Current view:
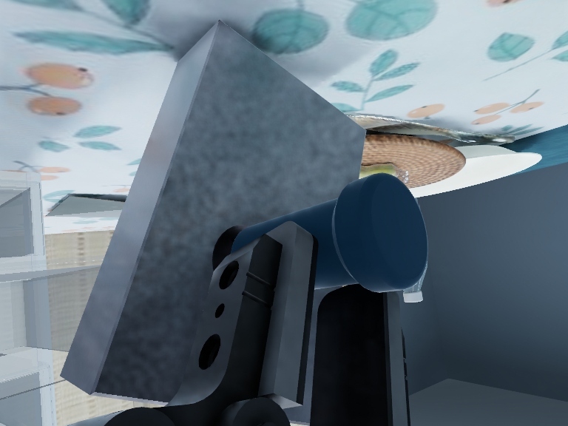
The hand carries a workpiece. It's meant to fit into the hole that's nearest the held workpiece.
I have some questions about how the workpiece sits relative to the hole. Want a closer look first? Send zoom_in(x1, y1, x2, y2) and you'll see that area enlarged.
zoom_in(140, 146, 420, 426)
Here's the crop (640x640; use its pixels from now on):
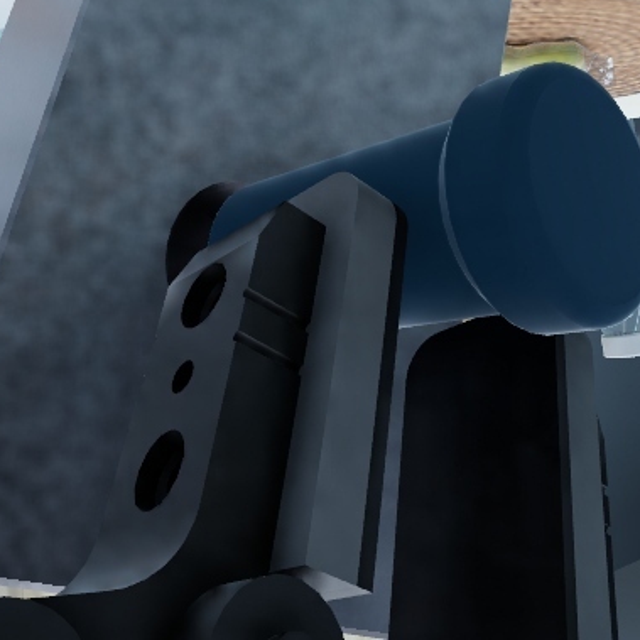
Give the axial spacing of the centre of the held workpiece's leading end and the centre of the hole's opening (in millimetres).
7.0 mm
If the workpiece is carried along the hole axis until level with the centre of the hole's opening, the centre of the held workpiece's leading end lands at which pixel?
(241, 266)
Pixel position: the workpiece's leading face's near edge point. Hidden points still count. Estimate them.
(207, 270)
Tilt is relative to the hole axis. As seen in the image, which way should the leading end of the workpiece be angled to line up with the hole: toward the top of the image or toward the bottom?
top
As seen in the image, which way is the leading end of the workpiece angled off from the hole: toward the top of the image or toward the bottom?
bottom
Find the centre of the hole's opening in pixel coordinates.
(239, 263)
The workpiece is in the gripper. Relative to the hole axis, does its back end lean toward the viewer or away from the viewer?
Away
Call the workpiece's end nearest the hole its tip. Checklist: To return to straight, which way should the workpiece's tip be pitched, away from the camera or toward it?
The tip should be pitched 6° away from the camera.
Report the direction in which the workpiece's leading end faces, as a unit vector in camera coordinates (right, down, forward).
[-0.69, 0.23, 0.68]
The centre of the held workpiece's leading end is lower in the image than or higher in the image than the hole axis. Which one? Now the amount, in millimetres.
Lower, 0.4 mm
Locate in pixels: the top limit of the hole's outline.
(229, 180)
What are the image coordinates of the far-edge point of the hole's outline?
(305, 255)
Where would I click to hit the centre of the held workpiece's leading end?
(271, 262)
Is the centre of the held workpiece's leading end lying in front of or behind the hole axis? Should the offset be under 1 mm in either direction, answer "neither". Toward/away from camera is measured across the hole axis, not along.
neither
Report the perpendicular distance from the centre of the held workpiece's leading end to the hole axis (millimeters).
0.5 mm
